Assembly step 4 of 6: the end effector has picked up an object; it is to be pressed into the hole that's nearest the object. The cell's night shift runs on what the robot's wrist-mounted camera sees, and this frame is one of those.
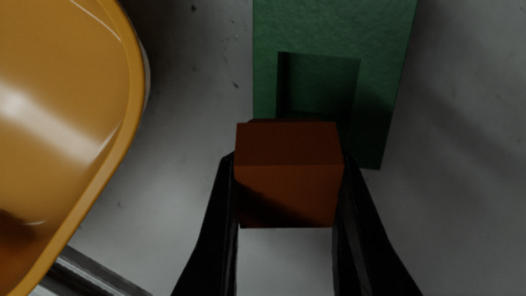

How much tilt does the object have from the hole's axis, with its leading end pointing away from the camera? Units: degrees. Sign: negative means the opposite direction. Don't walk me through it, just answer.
-9.2

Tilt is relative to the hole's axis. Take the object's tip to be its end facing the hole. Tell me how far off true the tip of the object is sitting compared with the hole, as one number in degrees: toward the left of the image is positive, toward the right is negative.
15.0°

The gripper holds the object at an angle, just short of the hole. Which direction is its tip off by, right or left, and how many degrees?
Left, 15.0 degrees

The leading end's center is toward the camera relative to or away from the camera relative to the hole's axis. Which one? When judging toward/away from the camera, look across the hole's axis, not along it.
away
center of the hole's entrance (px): [314, 92]
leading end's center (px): [284, 145]
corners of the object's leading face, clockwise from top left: [245, 117], [325, 116], [318, 170], [248, 170]
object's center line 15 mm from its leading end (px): [286, 177]
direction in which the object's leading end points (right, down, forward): [0.00, -0.71, 0.71]
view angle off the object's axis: 44.7°
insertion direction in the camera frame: [0.22, -0.53, 0.82]
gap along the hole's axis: 38.5 mm
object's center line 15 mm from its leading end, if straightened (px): [275, 170]
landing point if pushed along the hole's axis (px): [299, 99]
